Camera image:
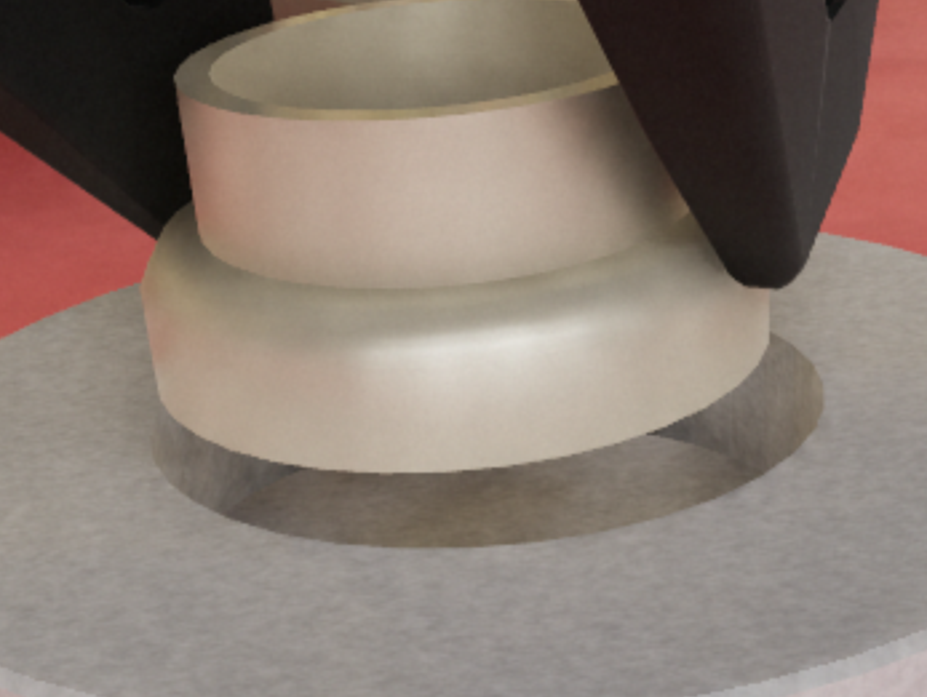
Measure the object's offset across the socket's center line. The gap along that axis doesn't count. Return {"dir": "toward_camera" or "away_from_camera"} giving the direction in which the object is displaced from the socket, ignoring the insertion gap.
{"dir": "toward_camera"}

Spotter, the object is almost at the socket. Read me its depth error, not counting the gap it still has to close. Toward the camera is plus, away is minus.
+1.8 mm

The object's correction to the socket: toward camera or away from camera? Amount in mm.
Away from camera, 1.8 mm.

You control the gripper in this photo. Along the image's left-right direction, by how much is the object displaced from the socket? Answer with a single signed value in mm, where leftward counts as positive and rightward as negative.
+1.2 mm

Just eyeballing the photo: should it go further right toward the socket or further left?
It should go further right.
